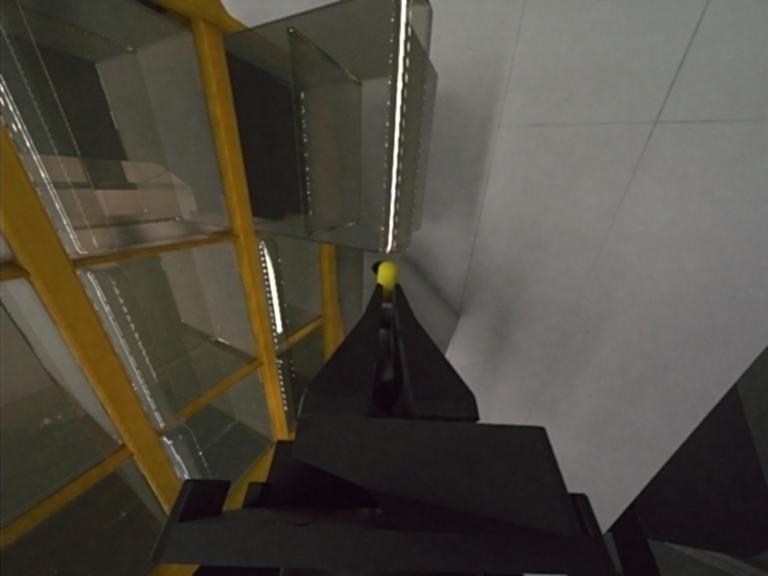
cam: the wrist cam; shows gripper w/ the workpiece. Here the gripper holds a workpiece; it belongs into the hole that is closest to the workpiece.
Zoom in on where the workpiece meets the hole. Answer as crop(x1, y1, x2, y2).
crop(340, 230, 460, 350)
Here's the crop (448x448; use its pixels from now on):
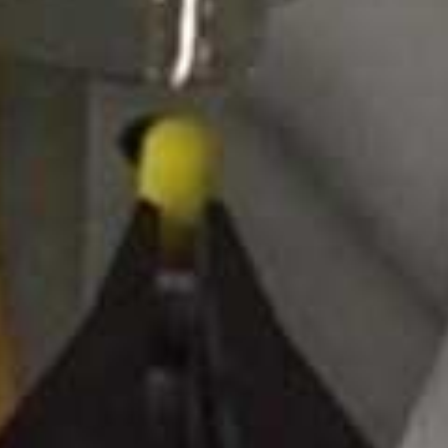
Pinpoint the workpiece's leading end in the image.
(174, 245)
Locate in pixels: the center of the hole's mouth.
(171, 328)
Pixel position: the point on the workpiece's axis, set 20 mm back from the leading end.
(180, 149)
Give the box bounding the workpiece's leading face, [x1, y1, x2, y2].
[134, 216, 215, 275]
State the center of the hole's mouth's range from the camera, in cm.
15.5 cm
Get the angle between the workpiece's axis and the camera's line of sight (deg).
44°
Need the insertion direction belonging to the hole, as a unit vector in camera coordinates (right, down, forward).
[-0.04, 0.70, 0.71]
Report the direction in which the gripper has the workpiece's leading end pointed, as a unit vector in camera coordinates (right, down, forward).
[-0.03, 0.71, 0.70]
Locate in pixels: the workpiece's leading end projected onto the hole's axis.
(176, 258)
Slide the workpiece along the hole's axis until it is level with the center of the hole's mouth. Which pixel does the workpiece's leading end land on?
(170, 315)
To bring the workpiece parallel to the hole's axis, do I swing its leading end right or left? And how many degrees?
0°
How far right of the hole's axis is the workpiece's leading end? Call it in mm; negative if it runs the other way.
0
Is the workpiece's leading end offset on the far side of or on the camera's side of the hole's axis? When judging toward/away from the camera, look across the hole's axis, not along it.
far side
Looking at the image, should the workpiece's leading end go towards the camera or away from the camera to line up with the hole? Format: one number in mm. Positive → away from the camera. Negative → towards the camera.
-3
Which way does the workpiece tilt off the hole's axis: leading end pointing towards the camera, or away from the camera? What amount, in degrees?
towards, 1°
